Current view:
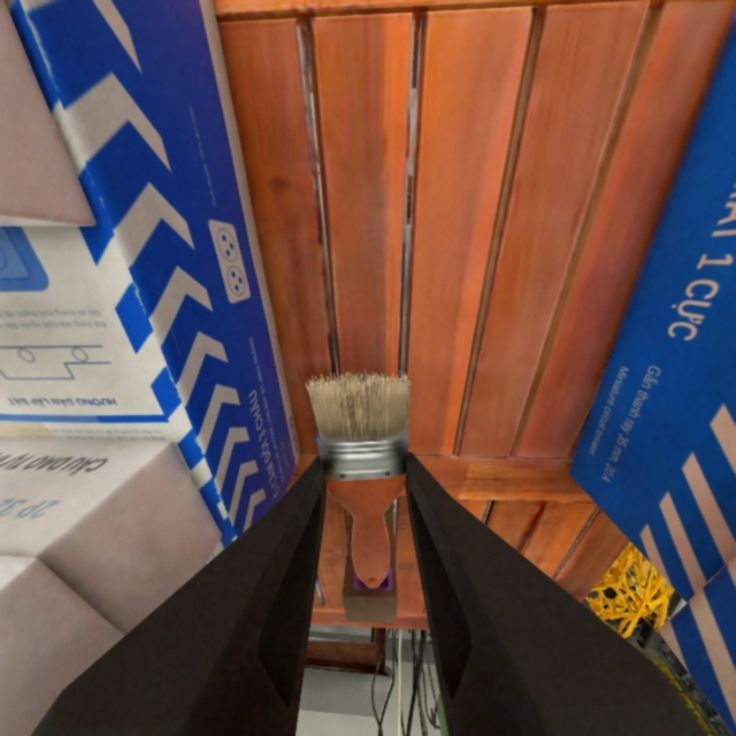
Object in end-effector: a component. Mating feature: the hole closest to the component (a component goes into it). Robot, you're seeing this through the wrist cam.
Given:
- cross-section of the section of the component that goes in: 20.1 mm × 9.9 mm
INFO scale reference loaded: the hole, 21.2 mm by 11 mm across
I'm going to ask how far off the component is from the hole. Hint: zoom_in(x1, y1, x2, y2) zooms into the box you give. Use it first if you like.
zoom_in(310, 510, 430, 630)
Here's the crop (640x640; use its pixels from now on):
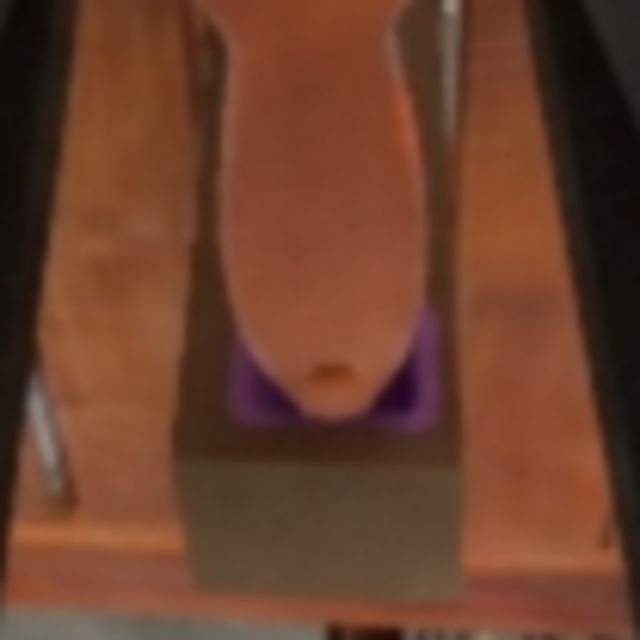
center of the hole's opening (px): [334, 359]
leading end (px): [335, 383]
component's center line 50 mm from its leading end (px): [321, 185]
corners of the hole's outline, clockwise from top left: [255, 306], [415, 310], [418, 416], [248, 410]
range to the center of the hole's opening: 21.6 cm
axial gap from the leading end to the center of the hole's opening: 0.0016 m
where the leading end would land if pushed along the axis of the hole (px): [335, 389]
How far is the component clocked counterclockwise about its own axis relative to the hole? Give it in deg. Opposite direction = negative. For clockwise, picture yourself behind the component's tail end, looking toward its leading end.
4
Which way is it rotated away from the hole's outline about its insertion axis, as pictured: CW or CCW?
CCW
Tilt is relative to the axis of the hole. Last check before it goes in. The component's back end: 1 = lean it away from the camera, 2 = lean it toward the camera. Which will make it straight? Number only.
1
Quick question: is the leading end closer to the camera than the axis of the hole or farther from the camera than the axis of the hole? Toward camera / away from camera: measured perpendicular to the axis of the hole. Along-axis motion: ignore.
closer
